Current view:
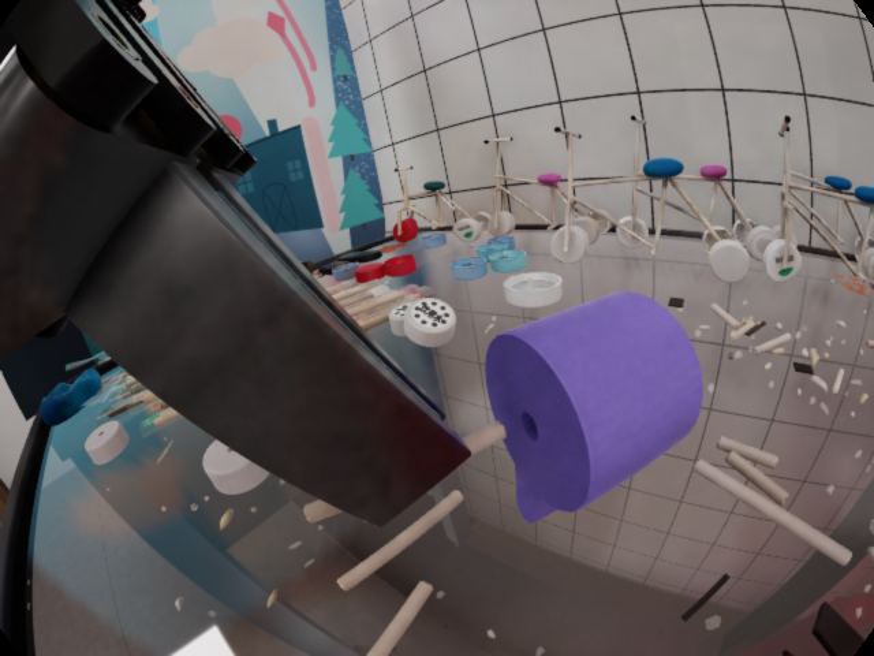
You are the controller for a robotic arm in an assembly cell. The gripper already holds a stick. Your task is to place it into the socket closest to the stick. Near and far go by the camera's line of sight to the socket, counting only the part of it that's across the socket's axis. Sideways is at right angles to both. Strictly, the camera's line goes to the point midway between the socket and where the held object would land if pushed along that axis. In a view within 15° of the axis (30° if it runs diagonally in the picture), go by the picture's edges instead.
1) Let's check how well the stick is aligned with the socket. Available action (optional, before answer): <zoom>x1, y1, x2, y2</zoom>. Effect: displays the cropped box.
<zoom>430, 340, 570, 480</zoom>
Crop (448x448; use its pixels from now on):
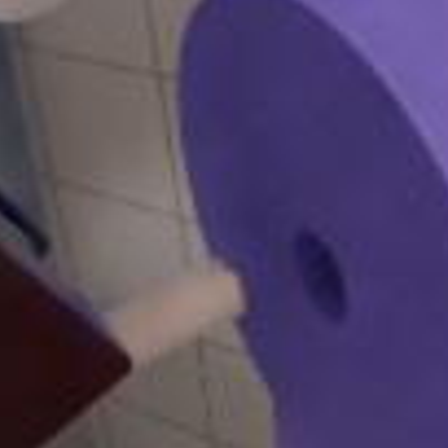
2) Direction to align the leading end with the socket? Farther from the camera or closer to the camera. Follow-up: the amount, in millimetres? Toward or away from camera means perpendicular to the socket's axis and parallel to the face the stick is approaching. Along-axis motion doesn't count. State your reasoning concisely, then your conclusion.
Leading end at (234, 284), socket at (319, 276)
Gap along the axis ≈ 5.1 mm
Pushed straight in, it lands at (299, 256)
Its miss has a component of 10.4 px farther from the camera
Scale that way ≈ 5.62 px/mm
Offset = 10.4 / 5.62 = 1.9 mm
=> closer, 1.9 mm
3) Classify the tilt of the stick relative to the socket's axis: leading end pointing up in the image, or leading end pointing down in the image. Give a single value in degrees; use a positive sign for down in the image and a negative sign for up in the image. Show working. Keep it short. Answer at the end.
Leading end at (234, 284)
10 mm back along its center line: (102, 350)
If it were straight, that would be at (99, 340)
The difference has a component of 10.3 px down in the image
At about 15.04 px/mm, that's 10.3 / 15.04 = 0.7 mm
Its rear end leans asin(0.7 / 10) = 4° that way, so its leading end points up in the image
=> -4
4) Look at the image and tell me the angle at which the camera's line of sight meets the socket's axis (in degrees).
67°
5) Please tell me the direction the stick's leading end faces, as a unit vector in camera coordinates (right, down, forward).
[0.90, -0.38, 0.21]
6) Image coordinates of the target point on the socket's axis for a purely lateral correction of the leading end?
(253, 306)
